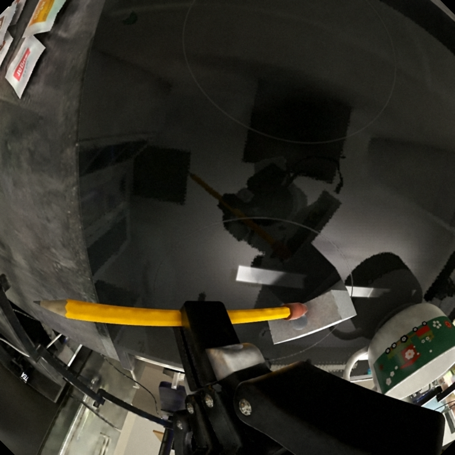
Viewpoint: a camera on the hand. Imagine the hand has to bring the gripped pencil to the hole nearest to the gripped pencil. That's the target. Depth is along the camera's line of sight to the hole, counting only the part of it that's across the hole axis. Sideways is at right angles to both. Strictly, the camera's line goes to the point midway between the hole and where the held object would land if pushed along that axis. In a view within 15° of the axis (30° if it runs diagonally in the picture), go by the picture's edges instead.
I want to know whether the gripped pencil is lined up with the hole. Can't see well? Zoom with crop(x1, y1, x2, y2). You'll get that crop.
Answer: crop(250, 270, 350, 370)
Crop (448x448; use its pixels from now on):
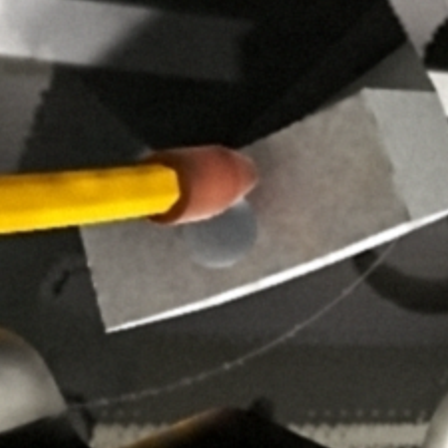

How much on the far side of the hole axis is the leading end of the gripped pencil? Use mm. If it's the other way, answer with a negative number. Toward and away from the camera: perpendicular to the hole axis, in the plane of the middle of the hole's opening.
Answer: -5.8
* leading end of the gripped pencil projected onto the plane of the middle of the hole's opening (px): [244, 176]
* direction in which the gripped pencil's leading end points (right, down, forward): [0.80, 0.21, 0.57]

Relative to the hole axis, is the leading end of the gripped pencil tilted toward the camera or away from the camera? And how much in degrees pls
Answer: 4° toward

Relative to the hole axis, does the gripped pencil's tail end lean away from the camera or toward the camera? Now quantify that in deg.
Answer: 4° away
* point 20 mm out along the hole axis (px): [155, 240]
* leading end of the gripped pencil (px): [240, 177]
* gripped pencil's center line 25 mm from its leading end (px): [149, 189]

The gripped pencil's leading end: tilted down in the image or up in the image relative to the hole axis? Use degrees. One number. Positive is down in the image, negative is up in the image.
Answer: -2
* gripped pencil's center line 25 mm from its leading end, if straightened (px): [159, 183]
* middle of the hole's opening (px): [219, 231]
